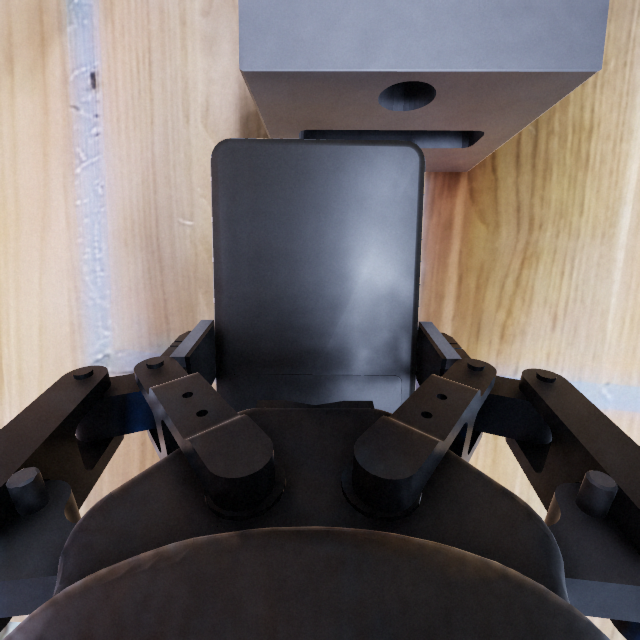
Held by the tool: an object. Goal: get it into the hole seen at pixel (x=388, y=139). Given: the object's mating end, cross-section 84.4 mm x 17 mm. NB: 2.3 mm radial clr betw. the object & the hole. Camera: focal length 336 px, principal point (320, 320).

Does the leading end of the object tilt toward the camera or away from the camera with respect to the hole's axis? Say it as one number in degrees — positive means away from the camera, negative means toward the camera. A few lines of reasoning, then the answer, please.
If it were straight, the object would be seen about 69° from end-on
It's seen about 69° from end-on
Its rear end leans 69 - 69 = 0°
Answer: 0

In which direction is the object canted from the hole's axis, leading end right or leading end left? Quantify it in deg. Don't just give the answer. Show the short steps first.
Leading end at (318, 143)
50 mm back along its center line: (317, 269)
If it were straight, that would be at (316, 269)
The difference has a component of 0.7 px right
At about 2.37 px/mm, that's 0.7 / 2.37 = 0.3 mm
Its rear end leans asin(0.3 / 50) = 0° that way
Answer: 0°

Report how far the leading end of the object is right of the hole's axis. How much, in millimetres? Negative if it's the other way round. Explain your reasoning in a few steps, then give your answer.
Leading end at (318, 143), hole at (388, 139)
Gap along the axis ≈ 15.7 mm
Pushed straight in, it lands at (319, 101)
Its miss has a component of 69.5 px left
Scale that way ≈ 2.25 px/mm
Offset = 69.5 / 2.25 = 30.9 mm
Answer: -30.9

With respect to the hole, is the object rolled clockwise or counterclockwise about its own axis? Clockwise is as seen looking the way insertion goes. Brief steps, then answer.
Across its leading end, its midline runs from (223, 142) to (413, 145)
Matched to the hole, that would run from (224, 143) to (413, 143)
So it's rolled about 2° clockwise
Answer: clockwise

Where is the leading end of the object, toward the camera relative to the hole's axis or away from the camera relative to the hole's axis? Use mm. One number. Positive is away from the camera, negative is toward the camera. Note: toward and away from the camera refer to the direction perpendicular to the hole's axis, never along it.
-38.3
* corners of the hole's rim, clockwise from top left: (297, 129), (488, 130), (469, 148), (301, 147)
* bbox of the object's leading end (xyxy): [218, 134, 418, 152]
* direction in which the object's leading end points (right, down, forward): [0.01, -0.99, -0.11]
